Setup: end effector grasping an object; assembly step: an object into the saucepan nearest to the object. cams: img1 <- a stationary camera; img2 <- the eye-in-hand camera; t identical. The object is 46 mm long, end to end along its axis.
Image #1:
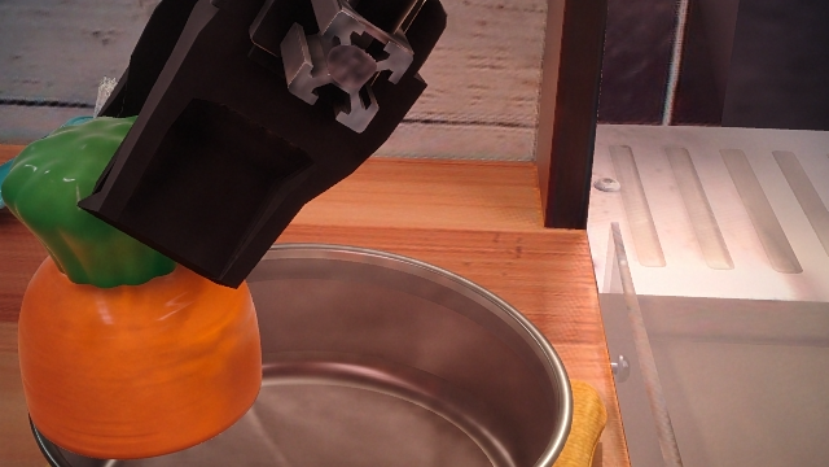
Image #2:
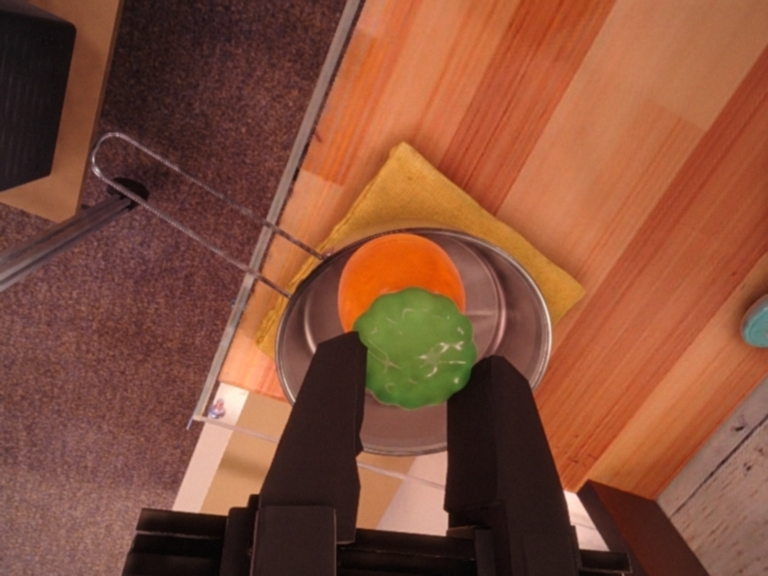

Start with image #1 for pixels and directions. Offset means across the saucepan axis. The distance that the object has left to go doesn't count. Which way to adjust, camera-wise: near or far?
Far.
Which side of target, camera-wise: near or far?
Near.
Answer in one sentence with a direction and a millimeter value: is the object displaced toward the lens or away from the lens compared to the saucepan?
It is displaced 14.1 mm toward the lens.
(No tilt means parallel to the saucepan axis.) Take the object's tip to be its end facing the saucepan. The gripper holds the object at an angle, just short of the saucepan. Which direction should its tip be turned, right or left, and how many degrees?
Left, 2 degrees
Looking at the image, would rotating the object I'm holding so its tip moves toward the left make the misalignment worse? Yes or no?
No
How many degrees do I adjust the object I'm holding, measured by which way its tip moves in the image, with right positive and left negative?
-2°
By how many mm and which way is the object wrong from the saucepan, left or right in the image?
27.1 mm left
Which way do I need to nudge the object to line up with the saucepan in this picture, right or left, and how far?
Right, 27.1 mm
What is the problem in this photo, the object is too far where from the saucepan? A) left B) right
A
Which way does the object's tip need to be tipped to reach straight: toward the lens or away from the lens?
Toward the lens, by 2°.
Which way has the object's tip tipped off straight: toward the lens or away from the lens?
Away from the lens, by 2°.
